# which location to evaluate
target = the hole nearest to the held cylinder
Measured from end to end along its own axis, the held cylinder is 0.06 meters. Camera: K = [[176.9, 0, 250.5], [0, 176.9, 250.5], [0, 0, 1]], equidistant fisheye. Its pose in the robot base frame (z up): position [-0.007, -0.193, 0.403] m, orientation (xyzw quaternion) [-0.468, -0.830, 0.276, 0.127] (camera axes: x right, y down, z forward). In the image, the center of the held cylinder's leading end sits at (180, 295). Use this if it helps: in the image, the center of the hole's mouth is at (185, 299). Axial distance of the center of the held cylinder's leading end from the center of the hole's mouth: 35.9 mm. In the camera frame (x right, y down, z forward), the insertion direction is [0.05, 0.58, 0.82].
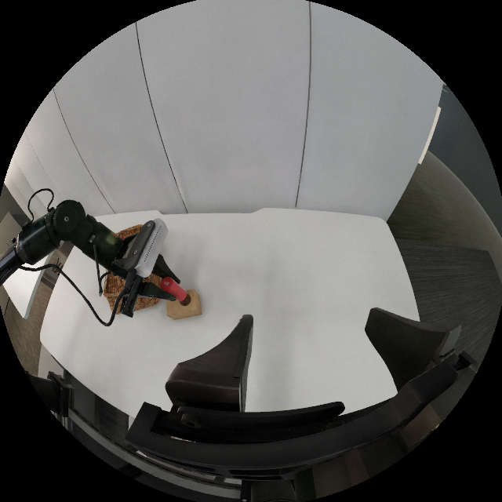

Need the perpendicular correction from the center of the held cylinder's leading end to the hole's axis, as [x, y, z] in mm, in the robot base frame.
[0.5, -5.6, 0.0]

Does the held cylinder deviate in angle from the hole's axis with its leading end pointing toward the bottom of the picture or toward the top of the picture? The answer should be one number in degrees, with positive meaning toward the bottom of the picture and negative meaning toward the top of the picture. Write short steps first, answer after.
Leading end at (180, 295)
50 mm back along its center line: (168, 285)
If it were straight, that would be at (170, 285)
The difference has a component of 0.1 px toward the bottom of the picture
At about 0.49 px/mm, that's 0.1 / 0.49 = 0.2 mm
Its rear end leans asin(0.2 / 50) = 0° that way
=> 0

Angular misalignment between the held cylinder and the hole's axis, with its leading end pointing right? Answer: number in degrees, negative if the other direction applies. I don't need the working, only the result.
5

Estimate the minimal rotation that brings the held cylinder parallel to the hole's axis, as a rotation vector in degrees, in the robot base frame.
[-4, -3, 0]
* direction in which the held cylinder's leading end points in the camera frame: [0.13, 0.57, 0.81]
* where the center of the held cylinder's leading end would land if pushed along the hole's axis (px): (186, 300)
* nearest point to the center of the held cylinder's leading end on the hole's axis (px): (178, 293)
